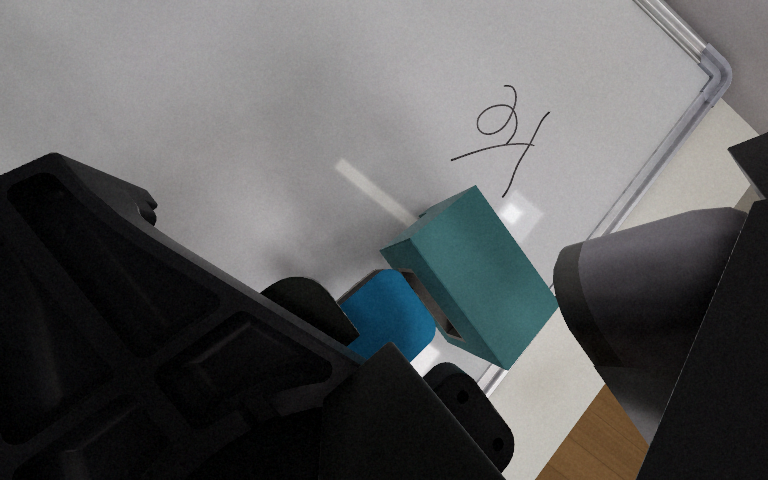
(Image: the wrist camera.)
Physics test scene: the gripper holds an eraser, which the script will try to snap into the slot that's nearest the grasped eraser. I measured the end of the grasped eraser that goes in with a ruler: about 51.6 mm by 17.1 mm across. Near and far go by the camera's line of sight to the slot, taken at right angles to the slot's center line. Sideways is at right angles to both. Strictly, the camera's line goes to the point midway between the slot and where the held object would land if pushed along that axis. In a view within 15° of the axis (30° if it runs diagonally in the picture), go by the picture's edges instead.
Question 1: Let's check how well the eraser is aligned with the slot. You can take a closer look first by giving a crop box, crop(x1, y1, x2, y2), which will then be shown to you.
crop(310, 170, 530, 390)
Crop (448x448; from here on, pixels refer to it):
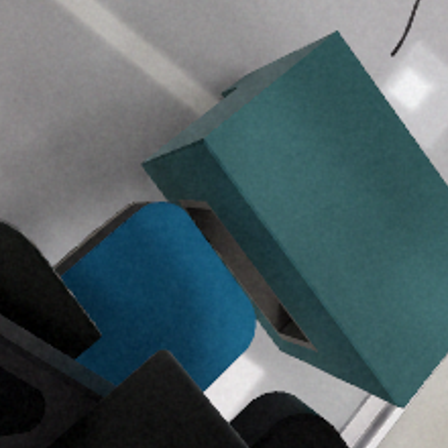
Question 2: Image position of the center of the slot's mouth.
(245, 273)
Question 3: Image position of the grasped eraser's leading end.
(208, 254)
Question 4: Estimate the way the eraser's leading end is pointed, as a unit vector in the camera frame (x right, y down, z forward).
[0.76, -0.56, 0.33]
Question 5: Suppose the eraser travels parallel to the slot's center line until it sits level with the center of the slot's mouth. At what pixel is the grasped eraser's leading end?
(230, 235)
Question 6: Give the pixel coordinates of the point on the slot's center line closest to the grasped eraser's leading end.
(225, 292)
